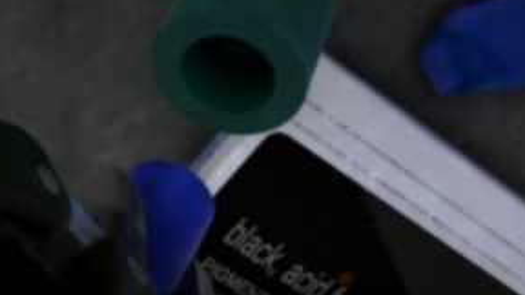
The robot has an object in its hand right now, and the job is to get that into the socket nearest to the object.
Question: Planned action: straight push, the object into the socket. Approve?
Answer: No. Swing the object's back end 5° right and 4° away from the camera, pivoting on its leading end. Shift the object 1.1 mm right and 8.7 mm towards the camera. Then guide it straight in.

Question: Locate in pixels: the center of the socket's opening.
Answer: (227, 75)

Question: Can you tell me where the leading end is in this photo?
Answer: (169, 197)

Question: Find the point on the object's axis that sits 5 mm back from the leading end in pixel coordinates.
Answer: (158, 215)

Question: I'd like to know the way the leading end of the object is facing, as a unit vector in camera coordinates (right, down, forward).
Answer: [0.40, -0.66, 0.64]

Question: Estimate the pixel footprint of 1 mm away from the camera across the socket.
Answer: 4.1

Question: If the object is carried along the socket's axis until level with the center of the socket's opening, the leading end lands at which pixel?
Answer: (208, 104)

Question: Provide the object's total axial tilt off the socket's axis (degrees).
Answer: 7°
